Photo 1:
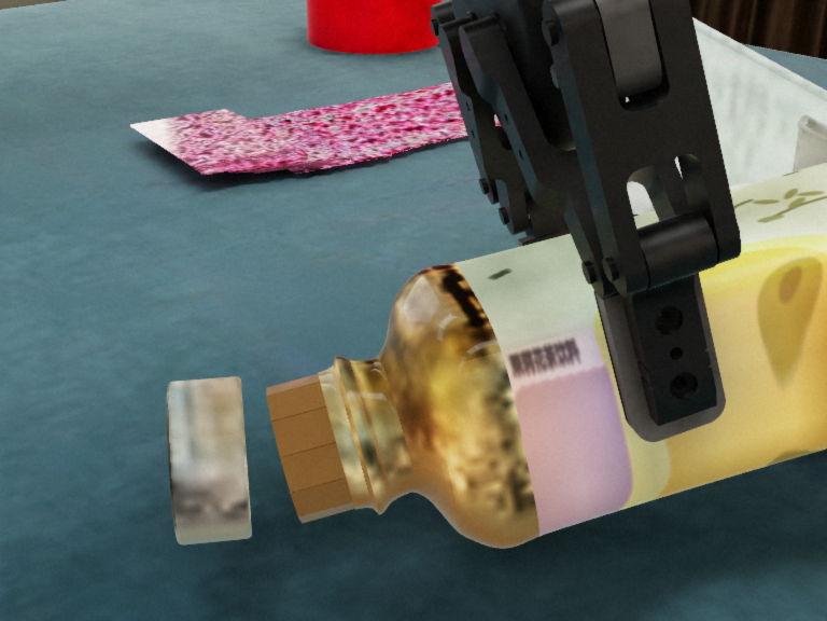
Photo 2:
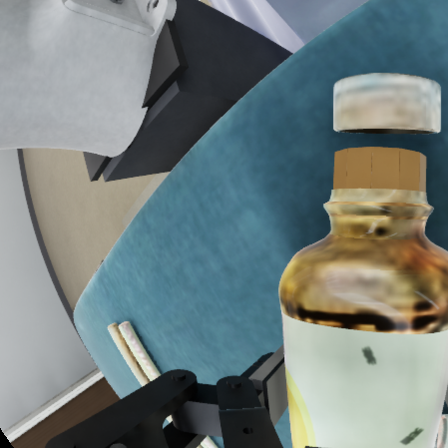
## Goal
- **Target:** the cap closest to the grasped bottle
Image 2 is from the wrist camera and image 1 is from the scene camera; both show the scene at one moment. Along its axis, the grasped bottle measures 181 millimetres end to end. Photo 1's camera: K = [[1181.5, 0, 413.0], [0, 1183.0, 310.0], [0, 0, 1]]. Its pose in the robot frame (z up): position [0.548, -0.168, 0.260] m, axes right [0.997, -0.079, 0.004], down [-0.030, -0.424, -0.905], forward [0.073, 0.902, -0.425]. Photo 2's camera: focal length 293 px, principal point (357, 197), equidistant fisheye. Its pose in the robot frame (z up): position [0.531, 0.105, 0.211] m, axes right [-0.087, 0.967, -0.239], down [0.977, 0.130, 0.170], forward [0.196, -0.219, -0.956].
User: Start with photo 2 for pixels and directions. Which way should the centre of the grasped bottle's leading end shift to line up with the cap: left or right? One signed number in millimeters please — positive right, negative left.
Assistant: 2.5
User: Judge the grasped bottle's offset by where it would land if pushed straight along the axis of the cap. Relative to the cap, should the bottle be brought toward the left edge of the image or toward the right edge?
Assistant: It should be brought toward the right edge.
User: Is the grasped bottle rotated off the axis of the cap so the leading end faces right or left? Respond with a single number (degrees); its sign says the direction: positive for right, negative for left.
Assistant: 0
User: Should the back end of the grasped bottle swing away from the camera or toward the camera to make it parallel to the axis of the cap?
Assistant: away
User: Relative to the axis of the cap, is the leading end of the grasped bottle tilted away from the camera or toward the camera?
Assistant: away
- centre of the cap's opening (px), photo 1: (246, 457)
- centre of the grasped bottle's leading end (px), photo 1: (283, 455)
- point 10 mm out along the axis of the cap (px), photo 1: (286, 453)
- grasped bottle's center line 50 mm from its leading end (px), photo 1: (474, 401)
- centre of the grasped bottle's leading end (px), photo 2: (379, 155)
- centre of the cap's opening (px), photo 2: (386, 131)
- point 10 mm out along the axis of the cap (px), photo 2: (386, 157)
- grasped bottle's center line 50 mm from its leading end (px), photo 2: (375, 286)
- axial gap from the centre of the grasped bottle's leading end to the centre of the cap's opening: 9.2 mm
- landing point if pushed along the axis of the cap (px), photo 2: (380, 131)
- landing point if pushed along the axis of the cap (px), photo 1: (246, 458)
